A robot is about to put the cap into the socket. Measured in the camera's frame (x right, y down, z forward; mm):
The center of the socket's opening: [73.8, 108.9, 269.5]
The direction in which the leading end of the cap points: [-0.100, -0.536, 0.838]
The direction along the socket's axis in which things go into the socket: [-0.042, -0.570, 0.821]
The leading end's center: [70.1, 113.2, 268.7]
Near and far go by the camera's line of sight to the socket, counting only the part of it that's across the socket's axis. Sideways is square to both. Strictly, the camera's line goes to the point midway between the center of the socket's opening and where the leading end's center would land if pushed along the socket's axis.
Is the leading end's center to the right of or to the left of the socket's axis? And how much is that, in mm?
left, 4.6 mm
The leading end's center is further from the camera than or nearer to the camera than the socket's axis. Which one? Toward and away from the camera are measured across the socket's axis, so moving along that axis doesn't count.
further
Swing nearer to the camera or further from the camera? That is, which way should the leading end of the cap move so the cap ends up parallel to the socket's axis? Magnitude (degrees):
nearer, 1.1°
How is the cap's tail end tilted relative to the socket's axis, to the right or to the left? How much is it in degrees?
right, 3.8°
